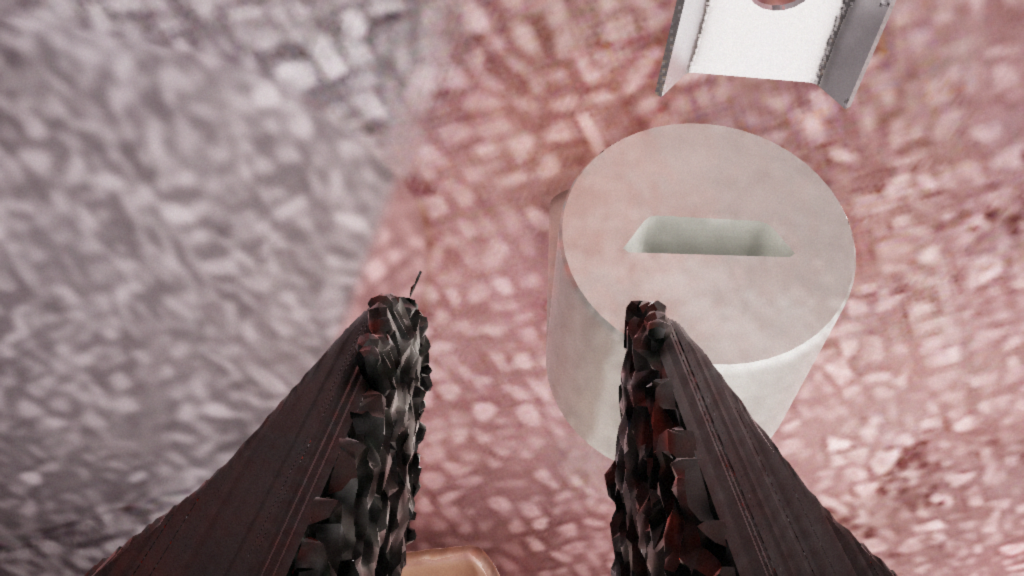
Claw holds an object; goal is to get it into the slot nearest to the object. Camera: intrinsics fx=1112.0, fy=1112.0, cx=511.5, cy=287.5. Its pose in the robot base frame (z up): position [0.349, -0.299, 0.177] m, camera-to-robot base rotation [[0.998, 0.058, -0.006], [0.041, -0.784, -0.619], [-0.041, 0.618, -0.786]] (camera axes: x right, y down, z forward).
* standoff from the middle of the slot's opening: 0.0294 m
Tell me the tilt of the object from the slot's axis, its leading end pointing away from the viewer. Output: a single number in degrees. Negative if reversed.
-6
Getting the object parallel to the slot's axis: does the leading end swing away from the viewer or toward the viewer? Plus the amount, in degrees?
away, 6°
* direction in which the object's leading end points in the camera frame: [-0.07, 0.60, 0.80]
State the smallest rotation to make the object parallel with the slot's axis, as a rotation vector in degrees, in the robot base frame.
[5, -1, 2]
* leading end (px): (750, 86)
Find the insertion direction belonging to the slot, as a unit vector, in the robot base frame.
[0.00, -0.94, -0.34]
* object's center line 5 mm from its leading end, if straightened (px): (760, 55)
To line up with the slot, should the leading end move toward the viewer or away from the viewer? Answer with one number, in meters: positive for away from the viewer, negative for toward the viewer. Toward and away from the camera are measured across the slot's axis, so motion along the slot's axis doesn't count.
0.0004
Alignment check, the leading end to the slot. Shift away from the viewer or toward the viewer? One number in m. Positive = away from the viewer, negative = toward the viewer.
0.0004
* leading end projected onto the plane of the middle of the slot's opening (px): (705, 237)
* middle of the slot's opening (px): (707, 235)
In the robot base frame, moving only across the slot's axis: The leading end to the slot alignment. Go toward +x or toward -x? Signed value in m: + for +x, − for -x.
0.0004
